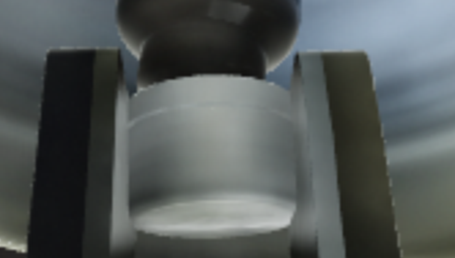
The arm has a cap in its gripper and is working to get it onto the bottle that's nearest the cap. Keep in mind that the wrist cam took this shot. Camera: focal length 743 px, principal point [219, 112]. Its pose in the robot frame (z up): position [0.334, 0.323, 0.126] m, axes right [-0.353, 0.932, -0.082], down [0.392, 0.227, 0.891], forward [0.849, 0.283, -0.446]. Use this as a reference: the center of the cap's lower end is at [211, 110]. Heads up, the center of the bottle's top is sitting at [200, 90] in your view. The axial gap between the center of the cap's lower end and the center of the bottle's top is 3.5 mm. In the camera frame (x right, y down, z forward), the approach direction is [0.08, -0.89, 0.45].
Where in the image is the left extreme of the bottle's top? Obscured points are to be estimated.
[135, 84]

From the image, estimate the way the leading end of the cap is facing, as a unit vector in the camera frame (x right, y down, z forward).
[-0.03, -0.93, 0.36]

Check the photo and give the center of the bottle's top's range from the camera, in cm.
9.3 cm

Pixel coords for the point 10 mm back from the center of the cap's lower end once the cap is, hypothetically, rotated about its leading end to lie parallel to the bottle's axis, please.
[203, 188]

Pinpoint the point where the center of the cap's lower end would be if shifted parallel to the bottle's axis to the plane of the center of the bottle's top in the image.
[213, 84]

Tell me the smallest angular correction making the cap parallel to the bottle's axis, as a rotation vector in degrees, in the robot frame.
[8, -3, 0]

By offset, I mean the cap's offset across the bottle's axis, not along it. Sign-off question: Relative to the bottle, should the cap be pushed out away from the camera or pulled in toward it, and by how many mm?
Out away from the camera, 2 mm

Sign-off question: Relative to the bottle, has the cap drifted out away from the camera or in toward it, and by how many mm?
In toward the camera, 2 mm

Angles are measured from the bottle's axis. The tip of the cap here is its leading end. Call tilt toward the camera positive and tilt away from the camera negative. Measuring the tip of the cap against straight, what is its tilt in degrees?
+5°

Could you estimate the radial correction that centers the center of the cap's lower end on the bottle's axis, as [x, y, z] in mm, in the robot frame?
[2.3, -1.0, 0.0]

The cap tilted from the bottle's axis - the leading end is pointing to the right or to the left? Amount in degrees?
7° left

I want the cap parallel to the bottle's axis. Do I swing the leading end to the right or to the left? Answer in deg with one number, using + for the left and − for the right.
-7

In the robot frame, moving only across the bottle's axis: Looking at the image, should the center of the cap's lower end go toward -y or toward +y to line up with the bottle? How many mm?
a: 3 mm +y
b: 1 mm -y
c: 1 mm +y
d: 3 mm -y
b

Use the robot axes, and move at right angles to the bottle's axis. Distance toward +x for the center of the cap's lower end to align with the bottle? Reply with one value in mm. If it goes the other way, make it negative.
2
